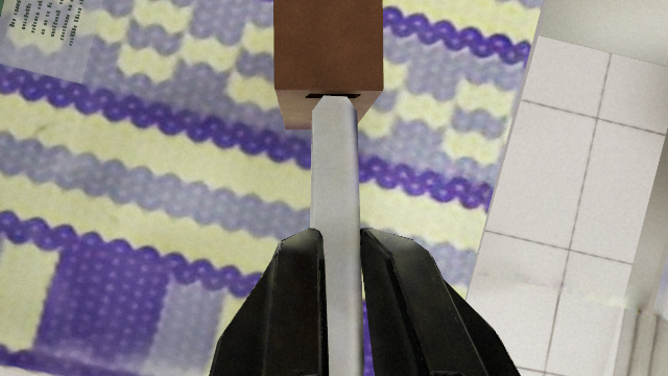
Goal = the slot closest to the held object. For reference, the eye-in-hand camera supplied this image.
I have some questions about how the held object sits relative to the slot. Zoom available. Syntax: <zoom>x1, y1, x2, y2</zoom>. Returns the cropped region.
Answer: <zoom>190, 30, 430, 270</zoom>
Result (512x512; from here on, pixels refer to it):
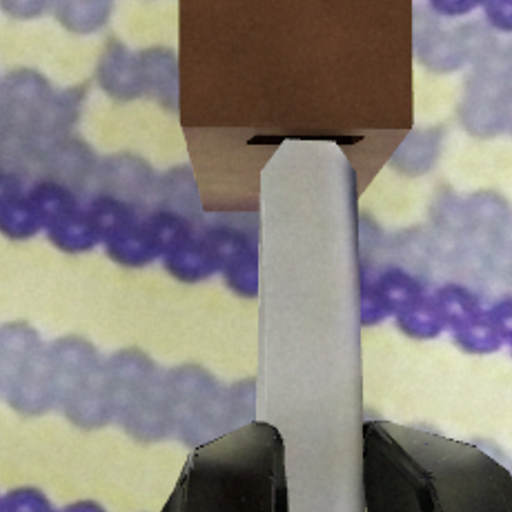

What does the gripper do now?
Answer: Twist the held object 5° anticlockwise, as seen from its rear end. Then slide it straight in.

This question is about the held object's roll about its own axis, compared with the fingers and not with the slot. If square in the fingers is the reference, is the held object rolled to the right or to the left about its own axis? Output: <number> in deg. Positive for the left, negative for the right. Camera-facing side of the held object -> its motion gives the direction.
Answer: -6

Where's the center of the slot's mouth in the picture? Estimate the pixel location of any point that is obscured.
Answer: (304, 140)

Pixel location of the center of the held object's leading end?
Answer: (308, 141)

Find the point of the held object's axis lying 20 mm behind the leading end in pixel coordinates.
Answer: (309, 315)

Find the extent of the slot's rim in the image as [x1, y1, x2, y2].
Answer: [246, 134, 365, 145]

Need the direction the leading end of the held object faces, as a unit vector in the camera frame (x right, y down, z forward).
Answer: [-0.01, -1.00, 0.02]

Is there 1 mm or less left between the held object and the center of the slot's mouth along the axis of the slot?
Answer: yes

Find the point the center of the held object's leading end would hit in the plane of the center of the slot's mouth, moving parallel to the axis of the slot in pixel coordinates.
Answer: (308, 139)
